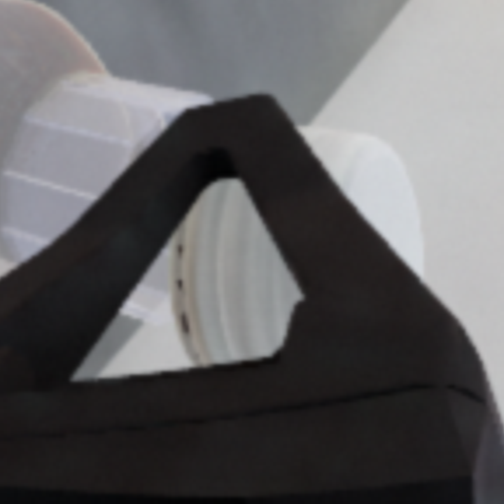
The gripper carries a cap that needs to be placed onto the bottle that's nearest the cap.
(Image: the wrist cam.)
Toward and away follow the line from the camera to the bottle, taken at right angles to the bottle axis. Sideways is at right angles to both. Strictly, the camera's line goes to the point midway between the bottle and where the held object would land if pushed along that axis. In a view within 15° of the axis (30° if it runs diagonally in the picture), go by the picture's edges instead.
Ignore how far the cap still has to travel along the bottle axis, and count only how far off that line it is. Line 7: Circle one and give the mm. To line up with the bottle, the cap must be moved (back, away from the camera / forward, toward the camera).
Forward, toward the camera, 8 mm

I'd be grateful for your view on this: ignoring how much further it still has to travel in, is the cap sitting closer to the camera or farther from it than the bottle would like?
farther

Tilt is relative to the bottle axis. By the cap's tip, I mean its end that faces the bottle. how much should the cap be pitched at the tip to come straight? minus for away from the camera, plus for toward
-5°

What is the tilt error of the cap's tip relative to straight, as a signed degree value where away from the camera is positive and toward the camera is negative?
-5°

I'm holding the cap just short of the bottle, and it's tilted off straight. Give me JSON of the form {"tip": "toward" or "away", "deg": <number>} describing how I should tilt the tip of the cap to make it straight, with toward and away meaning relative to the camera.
{"tip": "away", "deg": 5}

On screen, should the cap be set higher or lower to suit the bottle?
higher

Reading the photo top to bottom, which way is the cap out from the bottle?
Toward the bottom

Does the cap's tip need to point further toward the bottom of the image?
No

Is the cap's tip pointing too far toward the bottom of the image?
Yes
